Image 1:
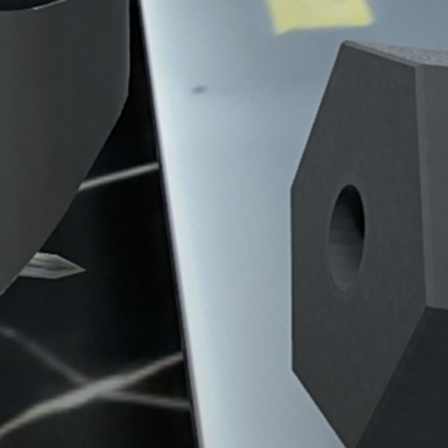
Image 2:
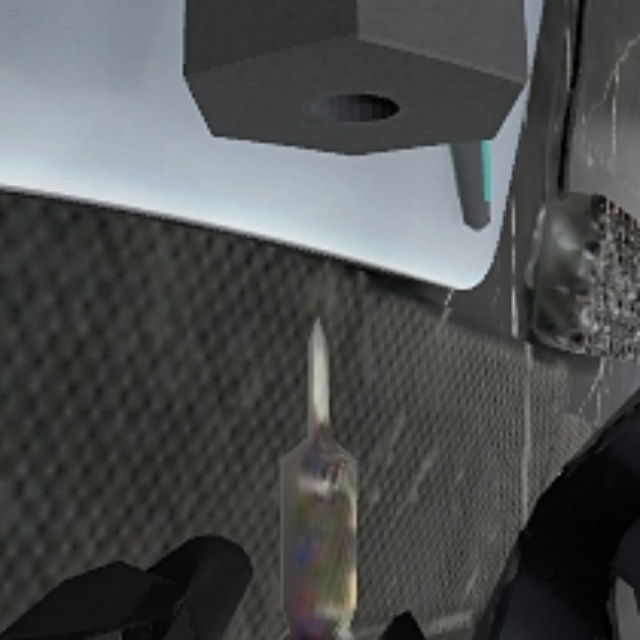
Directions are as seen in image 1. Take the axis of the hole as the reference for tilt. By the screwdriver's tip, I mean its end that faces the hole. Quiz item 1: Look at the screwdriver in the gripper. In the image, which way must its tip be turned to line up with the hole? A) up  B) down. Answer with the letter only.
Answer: A
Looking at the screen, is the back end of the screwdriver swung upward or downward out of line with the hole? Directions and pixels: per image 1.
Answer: upward
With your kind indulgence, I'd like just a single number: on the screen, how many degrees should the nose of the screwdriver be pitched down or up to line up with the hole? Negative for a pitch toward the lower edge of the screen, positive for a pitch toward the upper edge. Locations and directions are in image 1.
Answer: +2°
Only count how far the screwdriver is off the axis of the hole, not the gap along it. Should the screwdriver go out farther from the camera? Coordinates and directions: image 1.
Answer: No
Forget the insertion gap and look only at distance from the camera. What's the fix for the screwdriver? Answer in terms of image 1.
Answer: Move it toward the camera.
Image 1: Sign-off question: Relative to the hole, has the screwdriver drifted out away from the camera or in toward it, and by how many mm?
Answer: Out away from the camera, 3.5 mm
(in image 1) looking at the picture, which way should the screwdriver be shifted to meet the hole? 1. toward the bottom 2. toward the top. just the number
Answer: 2
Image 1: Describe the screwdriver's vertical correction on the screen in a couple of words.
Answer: Move it up
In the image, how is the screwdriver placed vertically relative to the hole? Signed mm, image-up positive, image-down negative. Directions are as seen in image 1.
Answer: -5.8 mm
